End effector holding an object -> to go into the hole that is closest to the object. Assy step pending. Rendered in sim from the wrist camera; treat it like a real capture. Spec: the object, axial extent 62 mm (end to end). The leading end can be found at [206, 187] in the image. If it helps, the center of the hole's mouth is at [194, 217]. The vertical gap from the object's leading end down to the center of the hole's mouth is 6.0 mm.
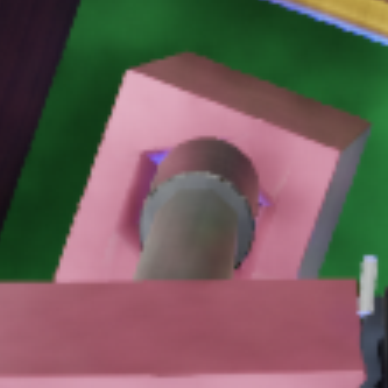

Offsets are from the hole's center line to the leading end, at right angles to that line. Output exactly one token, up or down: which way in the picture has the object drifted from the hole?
up
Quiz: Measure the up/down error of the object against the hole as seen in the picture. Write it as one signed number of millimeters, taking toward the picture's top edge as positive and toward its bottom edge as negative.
+4.4 mm
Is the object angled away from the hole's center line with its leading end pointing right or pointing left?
left
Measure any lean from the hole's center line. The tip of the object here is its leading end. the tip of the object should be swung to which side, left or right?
right
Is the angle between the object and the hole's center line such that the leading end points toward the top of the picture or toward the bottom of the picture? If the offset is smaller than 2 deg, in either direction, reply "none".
up
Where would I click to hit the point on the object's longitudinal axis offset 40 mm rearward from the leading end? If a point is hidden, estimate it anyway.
[171, 330]
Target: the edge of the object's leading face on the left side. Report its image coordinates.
[153, 189]
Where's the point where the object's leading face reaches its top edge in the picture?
[206, 136]
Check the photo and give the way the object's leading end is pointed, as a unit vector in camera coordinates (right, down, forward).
[-0.01, -0.13, 0.99]
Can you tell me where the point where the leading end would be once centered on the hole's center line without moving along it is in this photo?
[180, 228]
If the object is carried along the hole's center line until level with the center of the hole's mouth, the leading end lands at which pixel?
[220, 179]
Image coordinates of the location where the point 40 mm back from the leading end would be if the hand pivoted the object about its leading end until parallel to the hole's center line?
[84, 270]
